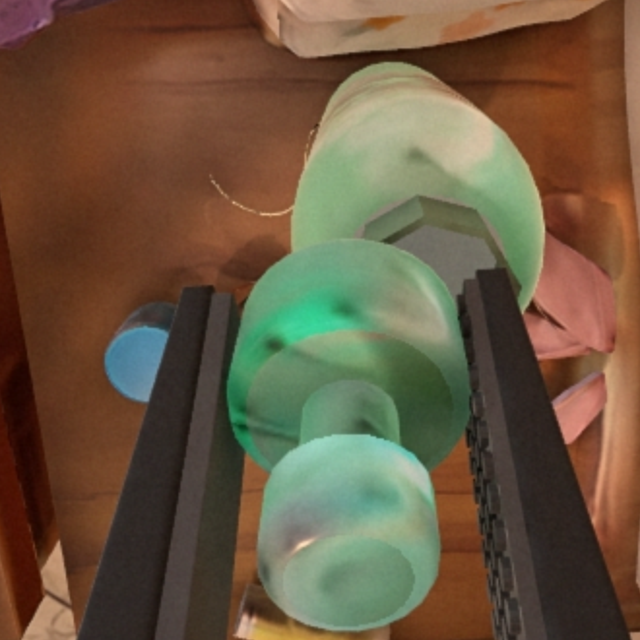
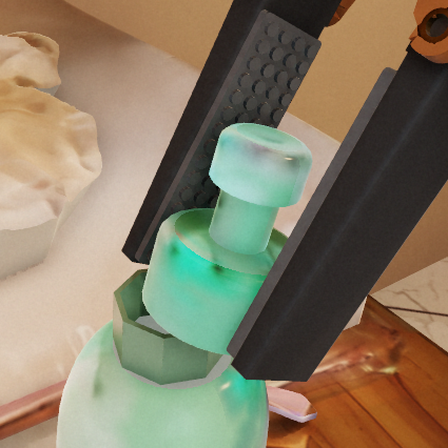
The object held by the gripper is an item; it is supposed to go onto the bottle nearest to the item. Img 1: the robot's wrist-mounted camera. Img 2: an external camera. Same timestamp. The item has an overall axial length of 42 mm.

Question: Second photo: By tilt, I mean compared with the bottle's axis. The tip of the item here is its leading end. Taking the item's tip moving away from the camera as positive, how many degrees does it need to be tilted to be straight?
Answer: 7.6°
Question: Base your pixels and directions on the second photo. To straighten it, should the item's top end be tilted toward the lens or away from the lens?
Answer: Toward the lens, 7.6 degrees.
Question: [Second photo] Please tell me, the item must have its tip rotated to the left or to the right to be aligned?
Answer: To the right.
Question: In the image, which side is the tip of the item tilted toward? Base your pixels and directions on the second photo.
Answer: Left
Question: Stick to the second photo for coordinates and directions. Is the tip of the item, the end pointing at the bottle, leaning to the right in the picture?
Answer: No
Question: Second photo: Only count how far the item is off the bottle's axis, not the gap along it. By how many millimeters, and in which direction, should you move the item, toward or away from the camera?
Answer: 9.7 mm away from the camera
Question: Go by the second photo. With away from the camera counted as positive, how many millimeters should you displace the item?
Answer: 9.7 mm
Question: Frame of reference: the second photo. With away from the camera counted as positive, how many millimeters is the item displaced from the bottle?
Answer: -9.7 mm
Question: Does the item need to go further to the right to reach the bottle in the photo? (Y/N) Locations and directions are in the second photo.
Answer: N
